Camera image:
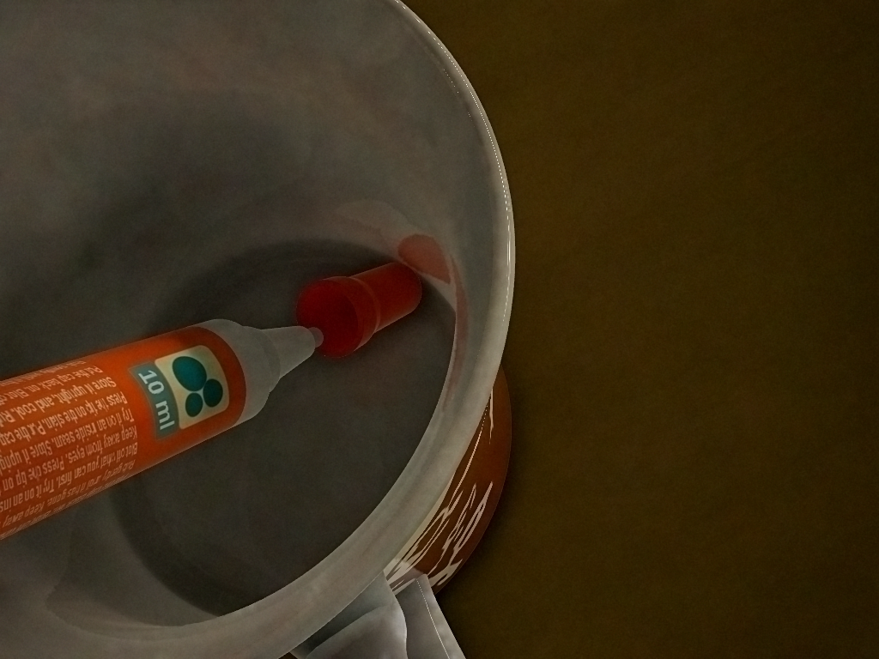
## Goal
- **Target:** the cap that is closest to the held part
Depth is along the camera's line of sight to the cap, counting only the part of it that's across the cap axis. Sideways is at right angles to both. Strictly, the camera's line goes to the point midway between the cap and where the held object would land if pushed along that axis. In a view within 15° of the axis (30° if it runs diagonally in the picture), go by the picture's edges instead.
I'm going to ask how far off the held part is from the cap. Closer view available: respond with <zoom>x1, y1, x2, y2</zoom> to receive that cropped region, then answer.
<zoom>230, 260, 400, 430</zoom>
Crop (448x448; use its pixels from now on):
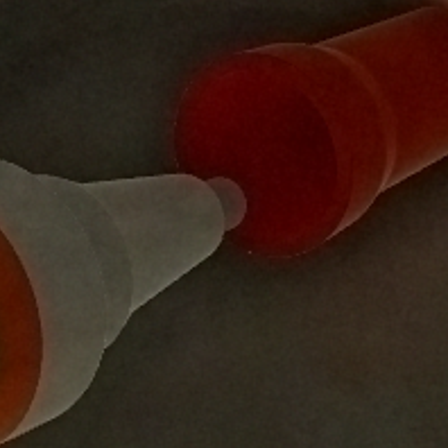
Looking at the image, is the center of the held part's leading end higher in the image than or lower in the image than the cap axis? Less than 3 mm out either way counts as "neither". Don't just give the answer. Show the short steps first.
Leading end at [230, 200], cap at [261, 156]
Gap along the axis ≈ 4.4 mm
Pushed straight in, it lands at [265, 183]
Its miss has a component of 25.8 px toward the bottom of the picture
Scale that way ≈ 13.87 px/mm
Offset = 25.8 / 13.87 = 1.9 mm
=> neither
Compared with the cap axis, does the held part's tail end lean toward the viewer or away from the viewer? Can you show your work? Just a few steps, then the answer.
If it were straight, the held part would be seen about 39° from end-on
It's seen about 37° from end-on
Its tail end leans 39 - 37 = 2° toward the viewer, so its leading end points away from the viewer
=> Toward
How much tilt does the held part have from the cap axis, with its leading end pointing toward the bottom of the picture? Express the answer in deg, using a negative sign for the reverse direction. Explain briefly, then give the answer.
Leading end at [230, 200]
20 mm back along its center line: [45, 271]
If it were straight, that would be at [44, 290]
The difference has a component of 16.5 px toward the top of the picture
At about 16.33 px/mm, that's 16.5 / 16.33 = 1.0 mm
Its tail end leans asin(1.0 / 20) = 3° that way, so its leading end points toward the bottom of the picture
=> 3
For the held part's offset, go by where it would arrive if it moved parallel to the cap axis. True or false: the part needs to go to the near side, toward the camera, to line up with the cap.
True
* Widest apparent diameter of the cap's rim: 177 px
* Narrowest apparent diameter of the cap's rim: 140 px
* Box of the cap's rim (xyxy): [188, 70, 336, 240]
